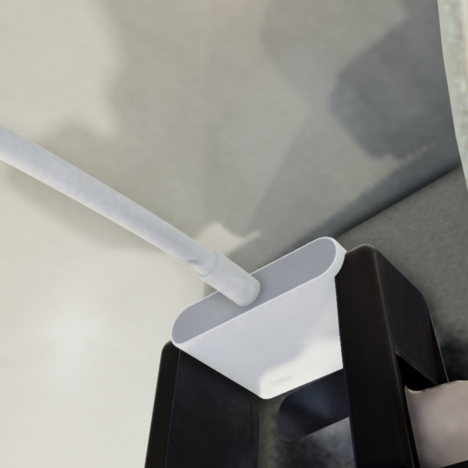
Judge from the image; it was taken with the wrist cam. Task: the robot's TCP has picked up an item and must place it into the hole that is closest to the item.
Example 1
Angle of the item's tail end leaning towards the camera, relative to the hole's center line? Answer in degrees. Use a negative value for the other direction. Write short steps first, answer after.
Leading end at [329, 354]
50 mm back along its center line: [149, 213]
If it were straight, that would be at [142, 220]
The difference has a component of 1.6 px closer to the camera
At about 2.7 px/mm, that's 1.6 / 2.7 = 0.6 mm
Its tail end leans asin(0.6 / 50) = 1° that way, so its leading end points farther from the camera
Answer: 1

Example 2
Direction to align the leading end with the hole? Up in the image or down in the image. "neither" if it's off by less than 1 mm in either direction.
Down

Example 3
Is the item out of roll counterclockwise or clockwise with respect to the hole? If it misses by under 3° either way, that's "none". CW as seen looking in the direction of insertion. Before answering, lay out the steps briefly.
Across its leading end, its midline runs from [256, 385] to [412, 319]
Matched to the hole, that would run from [256, 388] to [411, 316]
So it's rolled about 2° clockwise
Answer: none

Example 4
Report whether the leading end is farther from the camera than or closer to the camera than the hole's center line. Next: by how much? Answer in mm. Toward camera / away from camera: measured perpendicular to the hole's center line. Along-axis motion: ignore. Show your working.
Leading end at [329, 354], hole at [354, 388]
Gap along the axis ≈ 4.1 mm
Pushed straight in, it lands at [341, 362]
Its miss has a component of 24.5 px farther from the camera
Scale that way ≈ 3.85 px/mm
Offset = 24.5 / 3.85 = 6.4 mm
Answer: 6.4 mm farther

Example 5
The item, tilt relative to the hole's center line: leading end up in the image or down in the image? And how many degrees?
2° down

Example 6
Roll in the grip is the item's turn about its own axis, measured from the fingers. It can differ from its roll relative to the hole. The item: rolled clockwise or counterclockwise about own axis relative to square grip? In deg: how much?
1° counterclockwise
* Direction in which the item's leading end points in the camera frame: [0.58, 0.59, 0.56]
